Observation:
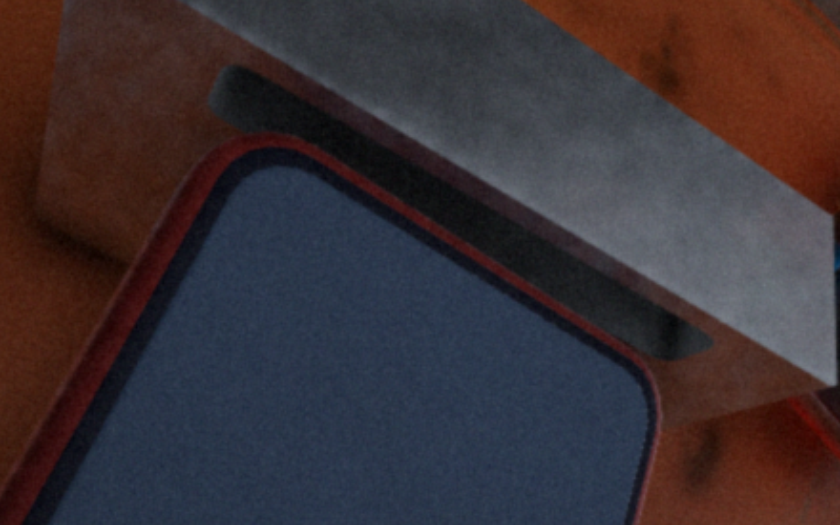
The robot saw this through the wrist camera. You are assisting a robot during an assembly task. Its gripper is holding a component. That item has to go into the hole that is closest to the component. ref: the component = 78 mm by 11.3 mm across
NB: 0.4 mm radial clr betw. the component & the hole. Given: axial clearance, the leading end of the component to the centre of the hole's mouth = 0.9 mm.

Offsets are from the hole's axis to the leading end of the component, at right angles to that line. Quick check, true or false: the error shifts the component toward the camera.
False

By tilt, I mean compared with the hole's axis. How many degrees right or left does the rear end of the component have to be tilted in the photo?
4° right.

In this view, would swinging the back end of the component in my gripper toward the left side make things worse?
Yes

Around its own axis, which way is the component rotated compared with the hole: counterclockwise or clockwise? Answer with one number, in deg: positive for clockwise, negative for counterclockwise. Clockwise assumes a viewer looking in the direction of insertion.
7

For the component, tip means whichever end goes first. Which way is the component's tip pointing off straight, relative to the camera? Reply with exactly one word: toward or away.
toward

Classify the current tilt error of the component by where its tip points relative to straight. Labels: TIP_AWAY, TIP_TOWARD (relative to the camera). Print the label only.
TIP_TOWARD

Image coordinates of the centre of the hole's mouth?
(483, 235)

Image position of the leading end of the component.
(473, 259)

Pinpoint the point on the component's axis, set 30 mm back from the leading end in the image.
(395, 463)

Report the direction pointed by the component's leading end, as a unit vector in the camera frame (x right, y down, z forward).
[0.33, -0.85, 0.40]

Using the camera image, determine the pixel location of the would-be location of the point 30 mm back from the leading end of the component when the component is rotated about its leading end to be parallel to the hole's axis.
(415, 461)

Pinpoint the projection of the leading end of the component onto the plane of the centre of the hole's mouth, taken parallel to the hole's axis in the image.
(475, 254)
